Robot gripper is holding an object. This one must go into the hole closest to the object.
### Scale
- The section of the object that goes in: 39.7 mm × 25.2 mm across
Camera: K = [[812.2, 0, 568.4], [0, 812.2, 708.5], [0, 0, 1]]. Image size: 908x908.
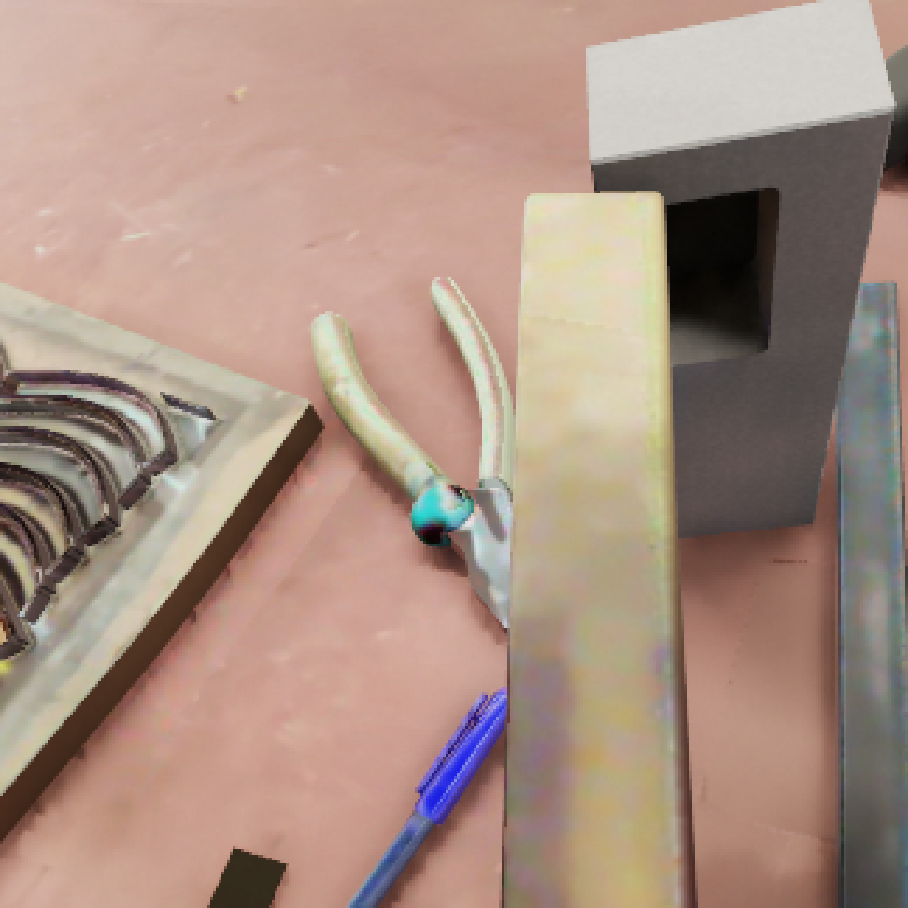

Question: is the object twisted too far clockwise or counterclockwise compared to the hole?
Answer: clockwise
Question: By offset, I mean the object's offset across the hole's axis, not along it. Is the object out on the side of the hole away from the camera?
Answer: No
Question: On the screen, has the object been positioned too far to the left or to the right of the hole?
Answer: It has been positioned too far to the left.
